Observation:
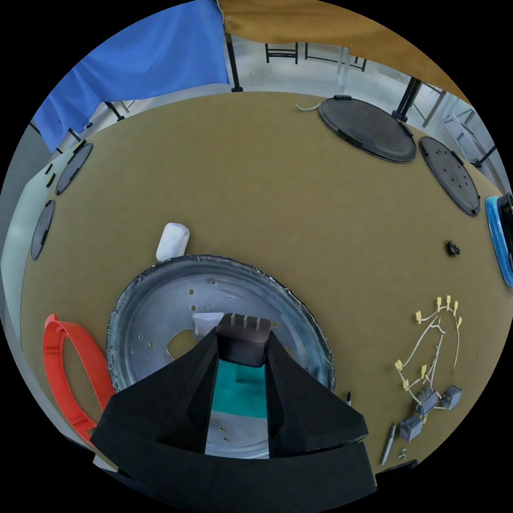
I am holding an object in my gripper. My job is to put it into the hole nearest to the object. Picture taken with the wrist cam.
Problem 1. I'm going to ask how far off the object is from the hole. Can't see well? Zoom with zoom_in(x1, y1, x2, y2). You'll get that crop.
zoom_in(150, 280, 320, 450)
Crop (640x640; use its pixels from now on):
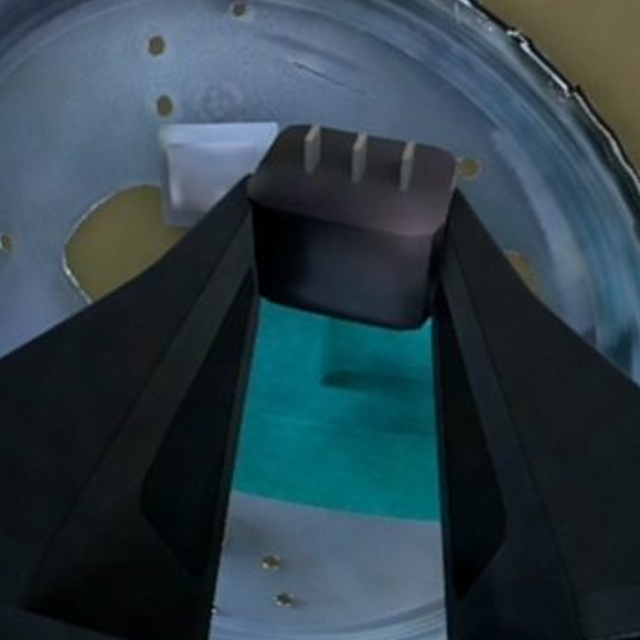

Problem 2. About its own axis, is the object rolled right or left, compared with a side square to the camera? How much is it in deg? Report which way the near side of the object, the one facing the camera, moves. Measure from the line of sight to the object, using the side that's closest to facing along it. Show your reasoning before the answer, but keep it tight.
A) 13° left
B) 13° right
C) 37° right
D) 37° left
Across its leading end, its midline runs from (269, 253) to (437, 287)
Square to the camera, that would run from (264, 266) to (438, 273)
So it's rolled about 13° left
=> A

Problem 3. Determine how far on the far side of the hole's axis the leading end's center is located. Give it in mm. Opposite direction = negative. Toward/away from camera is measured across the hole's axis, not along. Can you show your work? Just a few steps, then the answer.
Leading end at (351, 272), hole at (390, 355)
Gap along the axis ≈ 27.5 mm
Pushed straight in, it lands at (348, 389)
Its miss has a component of 35.6 px toward the camera
Scale that way ≈ 3.37 px/mm
Offset = 35.6 / 3.37 = 10.6 mm
=> -10.6

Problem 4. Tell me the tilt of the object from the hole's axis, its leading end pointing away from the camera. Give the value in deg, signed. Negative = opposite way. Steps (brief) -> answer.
If it were straight, the object would be seen about 56° from end-on
It's seen about 43° from end-on
Its back end leans 56 - 43 = 13° toward the camera, so its leading end points away from the camera
=> 13

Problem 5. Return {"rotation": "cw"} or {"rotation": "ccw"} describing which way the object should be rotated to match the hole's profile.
{"rotation": "ccw"}

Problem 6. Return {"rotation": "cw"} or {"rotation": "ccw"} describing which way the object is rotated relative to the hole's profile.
{"rotation": "cw"}

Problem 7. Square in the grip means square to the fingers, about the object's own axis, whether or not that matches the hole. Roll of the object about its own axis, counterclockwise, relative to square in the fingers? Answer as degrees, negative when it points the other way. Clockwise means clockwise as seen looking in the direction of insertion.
-11

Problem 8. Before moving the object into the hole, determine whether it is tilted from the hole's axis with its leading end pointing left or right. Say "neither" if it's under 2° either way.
neither

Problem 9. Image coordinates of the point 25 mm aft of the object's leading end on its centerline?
(355, 154)
